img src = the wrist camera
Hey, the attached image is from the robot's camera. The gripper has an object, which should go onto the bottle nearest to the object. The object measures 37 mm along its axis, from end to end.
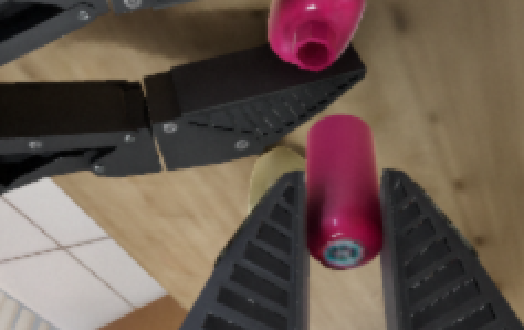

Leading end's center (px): (340, 138)
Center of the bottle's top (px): (313, 54)
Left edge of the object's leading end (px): (306, 139)
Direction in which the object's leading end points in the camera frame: [-0.03, -0.58, 0.81]
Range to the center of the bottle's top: 18.0 cm
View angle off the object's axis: 42°
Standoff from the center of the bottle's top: 33.0 mm
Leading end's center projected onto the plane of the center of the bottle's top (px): (339, 58)

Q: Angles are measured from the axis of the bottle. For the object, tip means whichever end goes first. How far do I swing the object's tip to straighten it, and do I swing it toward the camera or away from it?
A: 6°, toward the camera

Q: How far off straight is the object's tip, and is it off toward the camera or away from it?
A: 6°, away from the camera

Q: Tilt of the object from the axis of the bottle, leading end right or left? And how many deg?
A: Left, 1°

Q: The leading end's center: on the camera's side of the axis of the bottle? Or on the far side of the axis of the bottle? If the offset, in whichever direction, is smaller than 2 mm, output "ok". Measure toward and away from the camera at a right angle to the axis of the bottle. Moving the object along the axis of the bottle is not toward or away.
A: ok

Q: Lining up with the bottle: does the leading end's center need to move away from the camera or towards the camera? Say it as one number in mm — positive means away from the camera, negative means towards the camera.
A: -1.2
